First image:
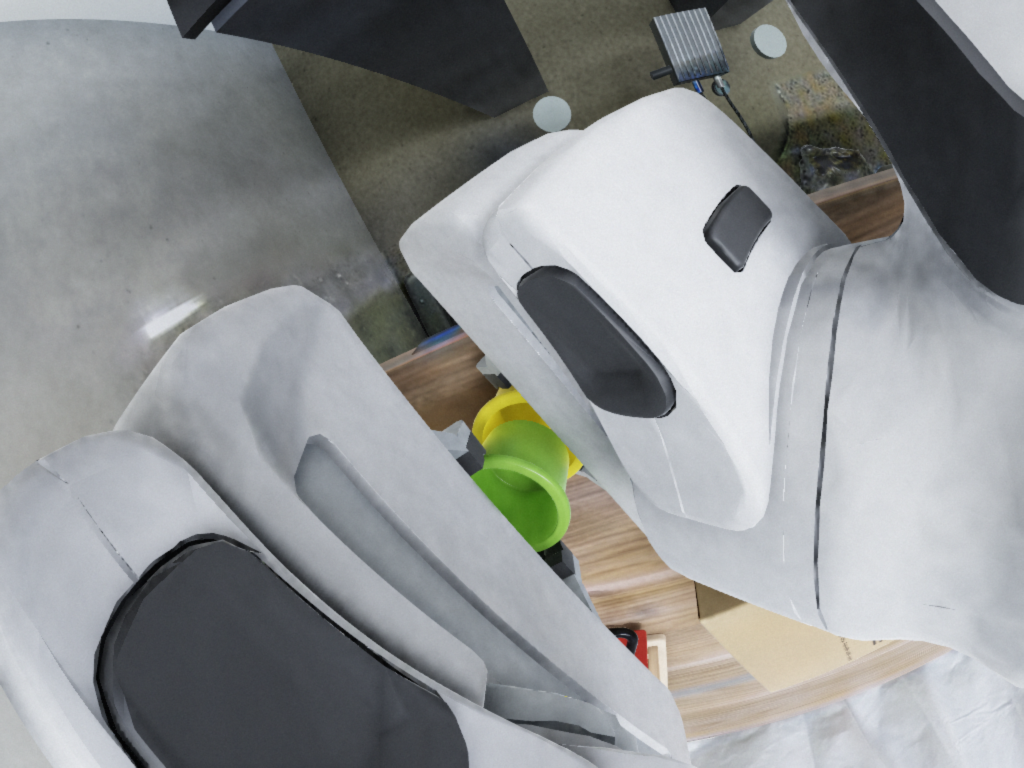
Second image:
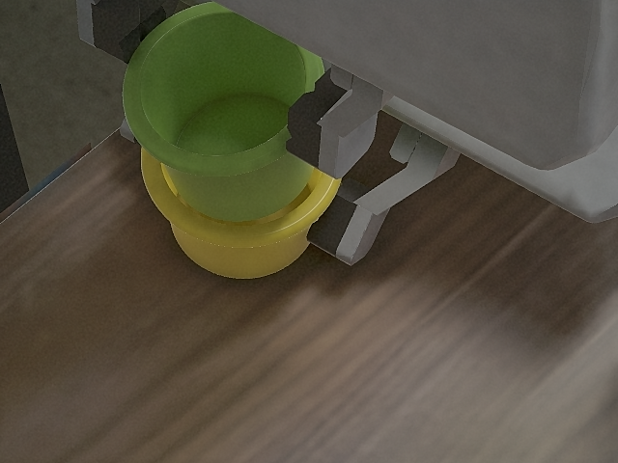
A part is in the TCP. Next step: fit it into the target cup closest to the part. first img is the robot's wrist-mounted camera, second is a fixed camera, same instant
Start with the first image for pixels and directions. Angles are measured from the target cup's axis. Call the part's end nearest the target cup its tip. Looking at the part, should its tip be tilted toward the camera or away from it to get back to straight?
toward

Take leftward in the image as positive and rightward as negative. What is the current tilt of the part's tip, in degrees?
-7°

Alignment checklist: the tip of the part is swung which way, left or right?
right

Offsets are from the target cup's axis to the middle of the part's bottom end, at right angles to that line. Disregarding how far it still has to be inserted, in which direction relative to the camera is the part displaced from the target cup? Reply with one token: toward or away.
away

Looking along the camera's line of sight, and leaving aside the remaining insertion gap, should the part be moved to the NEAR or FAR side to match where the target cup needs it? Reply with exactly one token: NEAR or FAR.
NEAR
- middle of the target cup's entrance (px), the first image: (530, 444)
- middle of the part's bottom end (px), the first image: (526, 456)
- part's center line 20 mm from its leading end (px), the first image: (515, 484)
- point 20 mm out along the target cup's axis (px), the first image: (524, 473)
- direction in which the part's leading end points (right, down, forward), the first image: [0.25, -0.44, 0.87]
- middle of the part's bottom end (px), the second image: (242, 156)
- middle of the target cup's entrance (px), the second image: (242, 151)
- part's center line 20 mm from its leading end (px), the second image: (231, 118)
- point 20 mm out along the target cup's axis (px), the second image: (241, 113)
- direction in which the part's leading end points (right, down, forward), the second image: [0.10, 0.46, 0.88]
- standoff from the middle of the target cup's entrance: 4.4 mm
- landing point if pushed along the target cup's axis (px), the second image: (242, 164)
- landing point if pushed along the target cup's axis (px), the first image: (527, 450)

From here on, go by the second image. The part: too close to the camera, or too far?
Too close

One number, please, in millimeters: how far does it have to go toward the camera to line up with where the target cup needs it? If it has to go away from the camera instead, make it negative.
-4.0 mm
